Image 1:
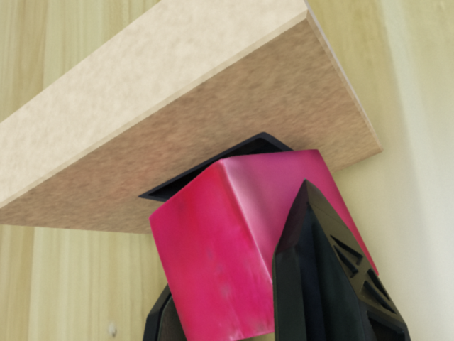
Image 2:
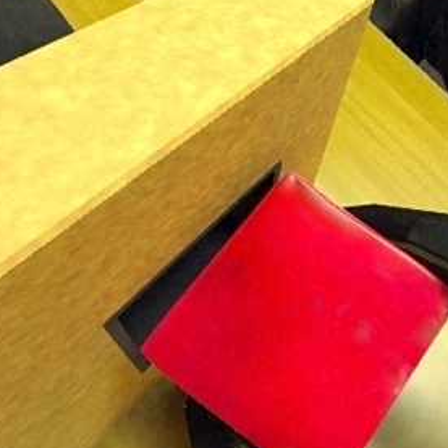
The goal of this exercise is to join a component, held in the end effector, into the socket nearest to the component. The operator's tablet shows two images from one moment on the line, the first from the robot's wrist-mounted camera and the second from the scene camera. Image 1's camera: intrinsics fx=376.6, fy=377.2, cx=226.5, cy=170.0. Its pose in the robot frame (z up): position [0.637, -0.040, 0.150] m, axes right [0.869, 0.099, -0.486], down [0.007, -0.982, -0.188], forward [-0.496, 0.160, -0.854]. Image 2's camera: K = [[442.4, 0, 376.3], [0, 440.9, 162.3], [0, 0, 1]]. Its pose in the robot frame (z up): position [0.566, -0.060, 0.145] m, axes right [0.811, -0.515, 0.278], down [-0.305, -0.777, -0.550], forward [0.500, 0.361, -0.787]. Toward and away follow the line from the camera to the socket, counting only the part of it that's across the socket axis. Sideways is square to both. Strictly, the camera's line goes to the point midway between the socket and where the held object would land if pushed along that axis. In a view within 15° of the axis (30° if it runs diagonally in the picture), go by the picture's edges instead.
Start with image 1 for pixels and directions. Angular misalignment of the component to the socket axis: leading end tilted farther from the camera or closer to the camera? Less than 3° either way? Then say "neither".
Closer
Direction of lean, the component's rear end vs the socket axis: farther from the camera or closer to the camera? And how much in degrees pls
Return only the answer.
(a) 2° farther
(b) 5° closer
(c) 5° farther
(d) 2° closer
c
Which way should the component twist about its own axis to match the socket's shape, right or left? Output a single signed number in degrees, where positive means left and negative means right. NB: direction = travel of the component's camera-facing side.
-22
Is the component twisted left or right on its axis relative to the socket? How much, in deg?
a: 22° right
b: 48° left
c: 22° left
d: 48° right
c
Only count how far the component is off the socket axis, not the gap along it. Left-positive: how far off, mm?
0.7 mm
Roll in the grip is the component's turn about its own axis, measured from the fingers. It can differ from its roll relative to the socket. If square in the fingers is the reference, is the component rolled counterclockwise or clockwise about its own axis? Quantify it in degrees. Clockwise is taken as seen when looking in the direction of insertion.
Counterclockwise, 7°
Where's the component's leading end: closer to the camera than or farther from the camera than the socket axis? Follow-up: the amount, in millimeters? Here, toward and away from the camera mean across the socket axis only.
Closer, 10.0 mm
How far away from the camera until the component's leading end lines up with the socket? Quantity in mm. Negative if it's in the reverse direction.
10.0
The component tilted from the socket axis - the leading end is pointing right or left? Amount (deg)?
Left, 4°
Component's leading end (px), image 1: (232, 182)
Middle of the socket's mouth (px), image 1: (234, 179)
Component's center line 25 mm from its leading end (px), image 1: (265, 262)
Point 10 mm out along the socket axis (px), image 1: (243, 208)
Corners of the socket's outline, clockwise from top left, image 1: (146, 195), (261, 135), (308, 166), (215, 208)
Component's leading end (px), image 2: (235, 253)
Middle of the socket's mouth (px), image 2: (210, 270)
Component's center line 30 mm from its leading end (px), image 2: (347, 339)
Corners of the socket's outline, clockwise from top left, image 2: (116, 317), (276, 167), (262, 243), (148, 365)
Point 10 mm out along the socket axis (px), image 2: (244, 297)
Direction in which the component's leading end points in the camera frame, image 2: [-0.79, -0.61, 0.01]
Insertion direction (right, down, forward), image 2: [-0.81, -0.57, 0.11]
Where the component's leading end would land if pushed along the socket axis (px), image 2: (221, 242)
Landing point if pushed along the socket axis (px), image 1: (228, 170)
